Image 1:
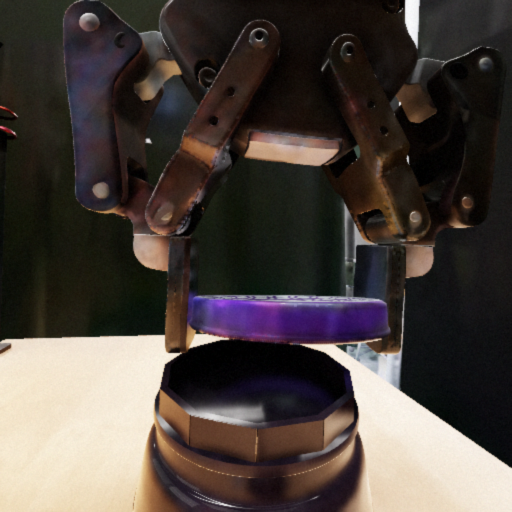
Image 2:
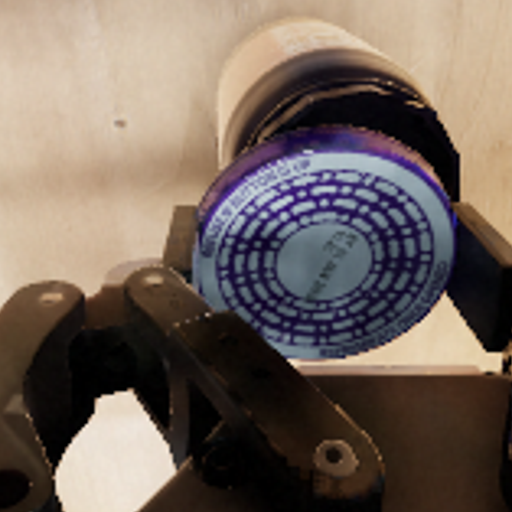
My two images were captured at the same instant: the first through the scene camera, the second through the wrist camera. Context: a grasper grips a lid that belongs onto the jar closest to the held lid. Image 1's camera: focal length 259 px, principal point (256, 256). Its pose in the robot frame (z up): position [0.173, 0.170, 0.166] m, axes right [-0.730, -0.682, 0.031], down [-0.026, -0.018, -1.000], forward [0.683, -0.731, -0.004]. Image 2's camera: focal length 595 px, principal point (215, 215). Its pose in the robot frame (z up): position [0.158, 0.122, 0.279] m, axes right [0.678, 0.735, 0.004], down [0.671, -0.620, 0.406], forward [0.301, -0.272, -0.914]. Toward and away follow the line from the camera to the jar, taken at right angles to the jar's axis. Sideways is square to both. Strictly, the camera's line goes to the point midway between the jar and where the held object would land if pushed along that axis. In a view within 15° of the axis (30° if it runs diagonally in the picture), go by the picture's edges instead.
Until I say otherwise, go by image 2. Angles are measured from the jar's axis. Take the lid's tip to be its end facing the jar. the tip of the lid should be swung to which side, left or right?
left
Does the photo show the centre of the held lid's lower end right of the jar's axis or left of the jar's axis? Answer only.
left
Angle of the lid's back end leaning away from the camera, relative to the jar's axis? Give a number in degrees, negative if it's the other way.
7
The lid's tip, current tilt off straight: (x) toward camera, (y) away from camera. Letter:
x
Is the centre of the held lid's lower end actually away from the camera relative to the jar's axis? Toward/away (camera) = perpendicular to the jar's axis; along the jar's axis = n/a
yes
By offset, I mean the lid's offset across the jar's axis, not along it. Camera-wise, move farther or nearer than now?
Nearer
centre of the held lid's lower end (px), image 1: (285, 324)
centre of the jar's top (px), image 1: (257, 366)
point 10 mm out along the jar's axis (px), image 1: (258, 336)
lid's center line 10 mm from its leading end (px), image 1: (285, 296)
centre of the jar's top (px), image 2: (352, 199)
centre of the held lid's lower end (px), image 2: (318, 244)
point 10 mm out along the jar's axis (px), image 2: (360, 214)
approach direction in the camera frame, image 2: [0.00, -0.41, 0.91]
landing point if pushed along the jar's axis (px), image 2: (312, 225)
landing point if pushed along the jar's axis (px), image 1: (284, 357)
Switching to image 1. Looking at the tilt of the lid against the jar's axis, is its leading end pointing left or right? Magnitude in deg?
right, 1°
